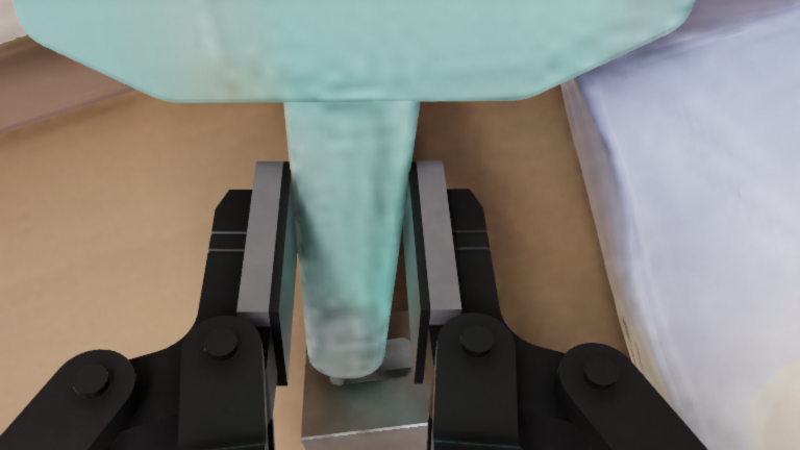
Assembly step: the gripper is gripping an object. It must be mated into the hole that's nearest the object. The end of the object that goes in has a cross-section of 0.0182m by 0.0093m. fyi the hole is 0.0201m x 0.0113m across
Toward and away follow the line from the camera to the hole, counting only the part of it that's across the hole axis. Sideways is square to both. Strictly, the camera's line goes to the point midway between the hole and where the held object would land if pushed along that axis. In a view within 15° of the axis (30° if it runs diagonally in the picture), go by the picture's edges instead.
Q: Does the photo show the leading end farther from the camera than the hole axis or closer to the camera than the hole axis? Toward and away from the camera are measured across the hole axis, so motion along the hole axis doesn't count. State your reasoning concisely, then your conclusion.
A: Leading end at [346, 366], hole at [370, 361]
Gap along the axis ≈ 3.4 mm
Pushed straight in, it lands at [350, 373]
Its miss has a component of 3.4 px closer to the camera
Scale that way ≈ 3.4 px/mm
Offset = 3.4 / 3.4 = 1.0 mm
Answer: closer

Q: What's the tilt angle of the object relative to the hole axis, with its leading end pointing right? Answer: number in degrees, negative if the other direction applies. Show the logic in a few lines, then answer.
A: Leading end at [346, 366]
50 mm back along its center line: [349, 212]
If it were straight, that would be at [287, 228]
The difference has a component of 64.0 px right
At about 5.1 px/mm, that's 64.0 / 5.1 = 12.5 mm
Its rear end leans asin(12.5 / 50) = 14° that way, so its leading end points left
Answer: -14

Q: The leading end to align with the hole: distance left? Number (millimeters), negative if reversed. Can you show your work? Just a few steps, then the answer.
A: Leading end at [346, 366], hole at [370, 361]
Gap along the axis ≈ 3.4 mm
Pushed straight in, it lands at [350, 373]
Its miss has a component of 23.4 px left
Scale that way ≈ 4.15 px/mm
Offset = 23.4 / 4.15 = 5.6 mm
Answer: -5.6
